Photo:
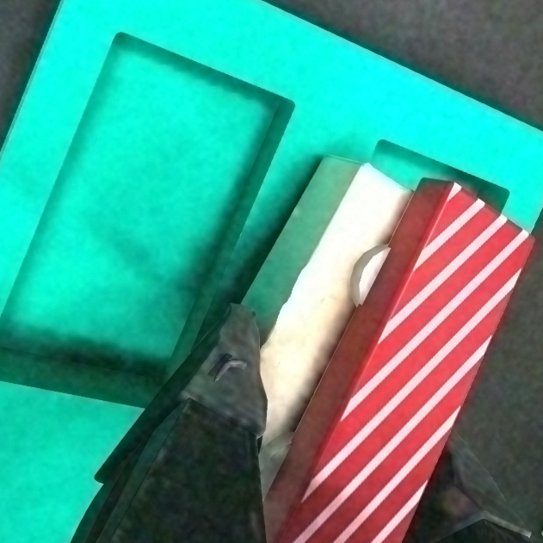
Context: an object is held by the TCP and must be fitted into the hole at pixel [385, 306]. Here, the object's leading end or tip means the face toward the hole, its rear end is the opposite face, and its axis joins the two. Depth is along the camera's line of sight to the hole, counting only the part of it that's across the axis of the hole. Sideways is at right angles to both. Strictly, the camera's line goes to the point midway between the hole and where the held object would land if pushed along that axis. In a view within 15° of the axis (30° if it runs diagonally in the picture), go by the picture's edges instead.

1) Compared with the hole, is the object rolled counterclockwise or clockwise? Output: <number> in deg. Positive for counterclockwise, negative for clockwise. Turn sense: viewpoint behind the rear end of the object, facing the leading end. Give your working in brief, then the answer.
Across its leading end, its midline runs from (219, 507) to (384, 193)
Matched to the hole, that would run from (250, 515) to (358, 180)
So it's rolled about 11° clockwise
=> -11
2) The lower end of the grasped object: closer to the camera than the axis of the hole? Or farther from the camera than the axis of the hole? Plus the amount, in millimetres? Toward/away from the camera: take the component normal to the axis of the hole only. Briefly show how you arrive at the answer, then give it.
Leading end at (306, 341), hole at (385, 306)
Gap along the axis ≈ 11.1 mm
Pushed straight in, it lands at (293, 316)
Its miss has a component of 46.0 px closer to the camera
Scale that way ≈ 3.74 px/mm
Offset = 46.0 / 3.74 = 12.3 mm
=> 12.3 mm closer
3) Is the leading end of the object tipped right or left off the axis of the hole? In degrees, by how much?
12° left
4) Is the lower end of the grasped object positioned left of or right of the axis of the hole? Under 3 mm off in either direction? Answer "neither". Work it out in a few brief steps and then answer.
Leading end at (306, 341), hole at (385, 306)
Gap along the axis ≈ 11.1 mm
Pushed straight in, it lands at (293, 316)
Its miss has a component of 81.0 px left
Scale that way ≈ 4.4 px/mm
Offset = 81.0 / 4.4 = 18.4 mm
=> left
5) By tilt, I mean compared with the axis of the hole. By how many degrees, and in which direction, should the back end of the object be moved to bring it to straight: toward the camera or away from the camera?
6°, away from the camera
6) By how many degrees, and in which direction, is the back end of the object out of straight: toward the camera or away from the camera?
6°, toward the camera
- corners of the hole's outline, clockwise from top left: (379, 136), (511, 190), (389, 457), (250, 429)
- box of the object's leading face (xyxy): [147, 155, 411, 528]
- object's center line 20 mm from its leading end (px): (348, 373)
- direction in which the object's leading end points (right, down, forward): [-0.43, 0.00, 0.90]
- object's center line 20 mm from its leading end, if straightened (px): (336, 397)
